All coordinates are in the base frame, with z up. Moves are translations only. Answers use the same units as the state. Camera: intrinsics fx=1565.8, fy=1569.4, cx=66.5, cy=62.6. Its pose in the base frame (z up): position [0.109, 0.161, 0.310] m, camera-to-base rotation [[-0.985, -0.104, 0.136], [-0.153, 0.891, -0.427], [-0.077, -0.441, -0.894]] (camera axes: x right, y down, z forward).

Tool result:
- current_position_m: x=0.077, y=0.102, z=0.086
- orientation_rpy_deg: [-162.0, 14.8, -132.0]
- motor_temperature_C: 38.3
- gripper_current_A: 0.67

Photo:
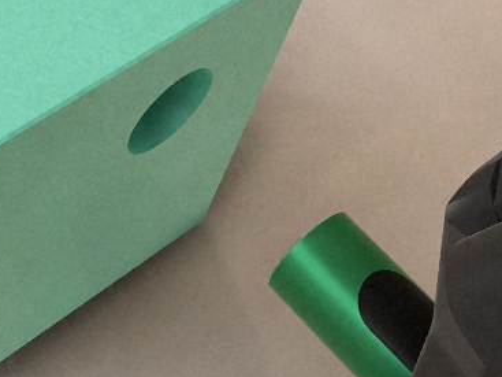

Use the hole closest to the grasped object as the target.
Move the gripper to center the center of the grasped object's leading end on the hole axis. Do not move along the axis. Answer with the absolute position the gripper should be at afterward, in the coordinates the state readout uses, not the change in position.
x=0.074, y=0.099, z=0.073
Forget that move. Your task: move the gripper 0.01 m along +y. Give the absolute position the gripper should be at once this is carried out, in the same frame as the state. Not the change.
x=0.077, y=0.112, z=0.086
